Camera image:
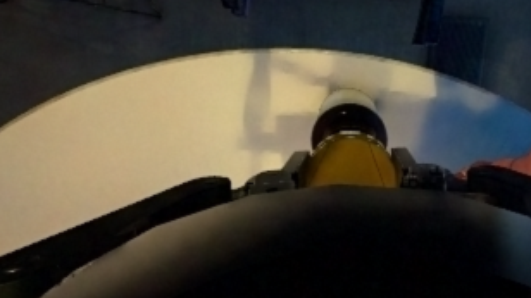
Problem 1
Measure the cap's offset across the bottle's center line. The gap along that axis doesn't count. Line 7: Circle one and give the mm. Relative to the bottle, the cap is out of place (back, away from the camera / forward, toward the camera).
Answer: Forward, toward the camera, 3 mm
